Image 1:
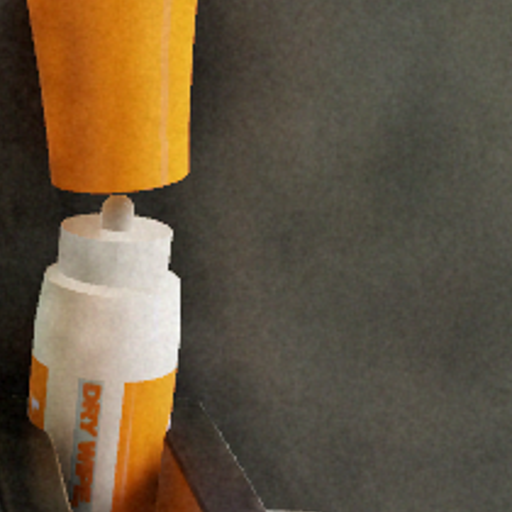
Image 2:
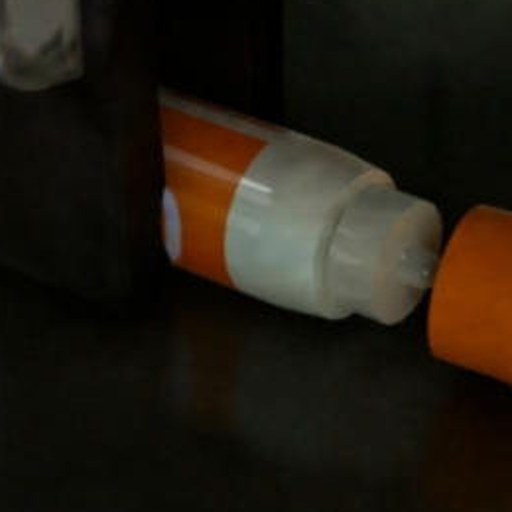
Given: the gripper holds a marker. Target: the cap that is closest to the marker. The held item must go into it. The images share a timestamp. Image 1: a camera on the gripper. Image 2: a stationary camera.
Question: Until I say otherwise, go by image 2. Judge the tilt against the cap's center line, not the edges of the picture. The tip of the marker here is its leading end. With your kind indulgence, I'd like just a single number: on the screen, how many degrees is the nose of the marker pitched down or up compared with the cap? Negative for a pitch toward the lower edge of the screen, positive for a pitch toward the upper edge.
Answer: -3.7°

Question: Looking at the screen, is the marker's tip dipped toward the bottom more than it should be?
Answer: Yes

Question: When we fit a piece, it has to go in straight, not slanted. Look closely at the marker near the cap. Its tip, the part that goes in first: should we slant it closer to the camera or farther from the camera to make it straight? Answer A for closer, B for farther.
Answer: B
